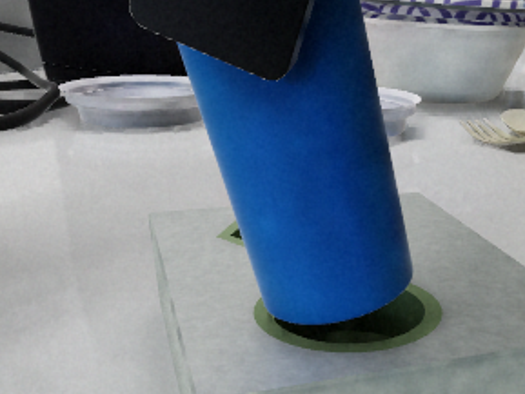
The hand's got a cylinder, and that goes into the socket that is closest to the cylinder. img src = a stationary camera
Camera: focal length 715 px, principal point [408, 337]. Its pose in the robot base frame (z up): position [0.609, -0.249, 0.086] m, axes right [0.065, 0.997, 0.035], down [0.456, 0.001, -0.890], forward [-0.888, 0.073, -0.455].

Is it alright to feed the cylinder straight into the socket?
No. Tilt the cylinder's back end 12° to the right and 5° away from the viewer, pivoting on its lower end. Shift the cylinder 2 mm to the right and 1 mm away from the viewer. Then push it straight in.

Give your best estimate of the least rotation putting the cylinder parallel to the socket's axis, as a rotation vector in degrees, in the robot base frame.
[-12, -5, 0]

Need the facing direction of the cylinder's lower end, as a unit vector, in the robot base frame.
[-0.08, 0.21, -0.97]

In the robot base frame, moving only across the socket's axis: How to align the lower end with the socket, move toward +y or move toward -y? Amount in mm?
+y, 2 mm
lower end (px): [338, 284]
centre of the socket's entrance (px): [348, 308]
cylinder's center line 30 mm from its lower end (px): [299, 132]
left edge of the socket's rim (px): [271, 308]
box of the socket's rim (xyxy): [271, 279, 424, 343]
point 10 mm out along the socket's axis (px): [348, 260]
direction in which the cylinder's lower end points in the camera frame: [0.17, 0.83, 0.53]
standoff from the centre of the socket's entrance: 5 mm
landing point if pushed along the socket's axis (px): [339, 309]
